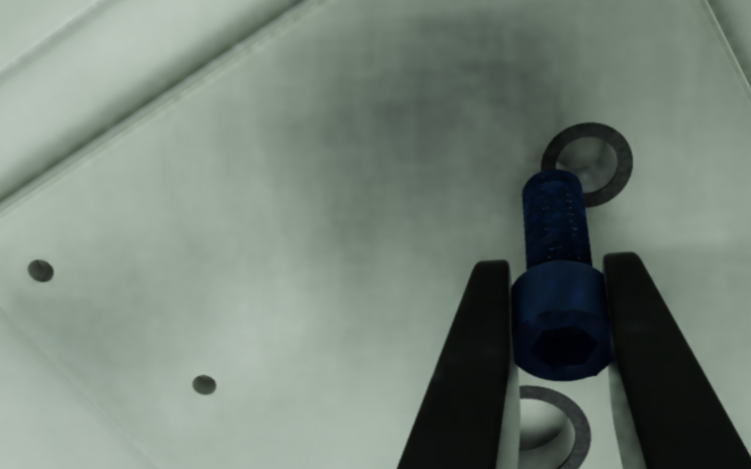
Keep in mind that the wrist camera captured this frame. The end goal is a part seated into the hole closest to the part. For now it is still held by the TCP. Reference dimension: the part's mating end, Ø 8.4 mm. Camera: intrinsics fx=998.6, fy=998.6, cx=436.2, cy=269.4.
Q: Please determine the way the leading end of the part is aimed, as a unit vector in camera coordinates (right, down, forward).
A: [0.05, -0.68, 0.73]
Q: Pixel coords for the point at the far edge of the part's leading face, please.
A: [560, 213]
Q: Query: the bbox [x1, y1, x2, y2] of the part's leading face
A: [521, 166, 583, 214]
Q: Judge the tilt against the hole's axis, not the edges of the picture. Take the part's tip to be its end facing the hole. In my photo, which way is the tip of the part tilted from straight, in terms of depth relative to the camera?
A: Toward the camera
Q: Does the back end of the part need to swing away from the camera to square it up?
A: No
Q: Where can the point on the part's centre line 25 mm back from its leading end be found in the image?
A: [560, 322]
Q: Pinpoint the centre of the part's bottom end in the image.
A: [552, 190]
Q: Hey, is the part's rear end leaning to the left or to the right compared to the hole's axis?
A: left
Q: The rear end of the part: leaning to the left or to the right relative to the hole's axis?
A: left
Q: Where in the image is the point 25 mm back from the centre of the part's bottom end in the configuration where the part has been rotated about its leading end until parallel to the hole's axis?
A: [576, 279]
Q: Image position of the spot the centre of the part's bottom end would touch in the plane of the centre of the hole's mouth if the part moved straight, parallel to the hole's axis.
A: [547, 173]
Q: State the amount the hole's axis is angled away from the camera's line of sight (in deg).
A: 24 degrees
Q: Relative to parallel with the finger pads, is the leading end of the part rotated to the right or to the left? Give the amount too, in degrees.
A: 0 degrees
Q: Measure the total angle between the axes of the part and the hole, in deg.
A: 15 degrees
